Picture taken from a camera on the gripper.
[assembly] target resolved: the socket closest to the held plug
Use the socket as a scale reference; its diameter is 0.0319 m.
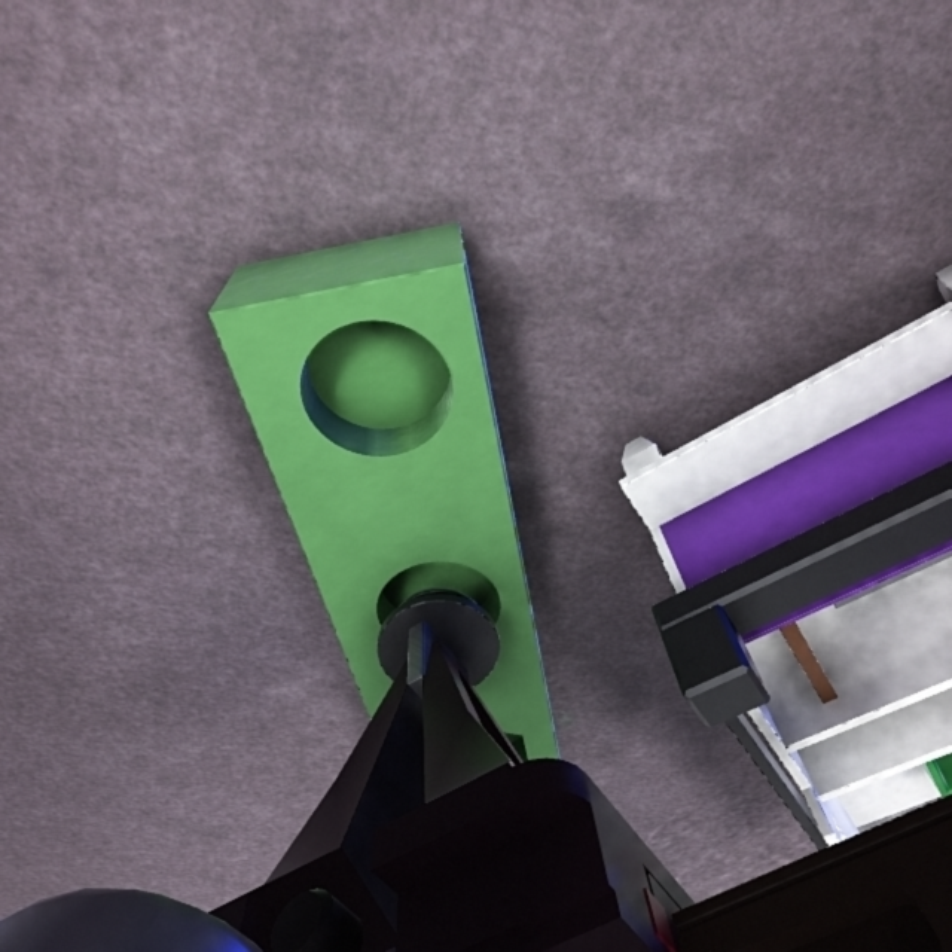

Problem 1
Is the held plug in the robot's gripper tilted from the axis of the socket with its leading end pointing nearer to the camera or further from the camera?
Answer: further
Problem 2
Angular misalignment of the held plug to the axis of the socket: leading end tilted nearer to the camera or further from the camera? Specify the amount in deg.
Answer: further, 6°
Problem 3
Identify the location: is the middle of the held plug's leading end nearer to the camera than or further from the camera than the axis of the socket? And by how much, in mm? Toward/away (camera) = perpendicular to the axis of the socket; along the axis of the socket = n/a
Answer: further, 2.6 mm
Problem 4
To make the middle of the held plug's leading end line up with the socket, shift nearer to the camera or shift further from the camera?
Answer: nearer
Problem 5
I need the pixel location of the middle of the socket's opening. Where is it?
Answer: (438, 609)
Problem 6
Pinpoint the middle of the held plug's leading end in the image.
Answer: (438, 619)
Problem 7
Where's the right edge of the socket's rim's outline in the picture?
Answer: (500, 607)
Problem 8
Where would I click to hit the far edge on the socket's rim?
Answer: (440, 652)
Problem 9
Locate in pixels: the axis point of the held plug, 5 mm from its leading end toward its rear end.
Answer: (438, 632)
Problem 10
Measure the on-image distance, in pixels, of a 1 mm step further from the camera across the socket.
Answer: 2.9
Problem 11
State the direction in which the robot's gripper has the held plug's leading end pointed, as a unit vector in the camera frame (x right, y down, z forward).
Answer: [-0.05, -0.46, 0.89]
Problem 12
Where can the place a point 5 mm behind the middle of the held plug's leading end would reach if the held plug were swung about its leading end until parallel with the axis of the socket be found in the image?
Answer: (438, 634)
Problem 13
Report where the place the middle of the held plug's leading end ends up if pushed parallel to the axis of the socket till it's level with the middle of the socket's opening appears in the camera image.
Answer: (438, 616)
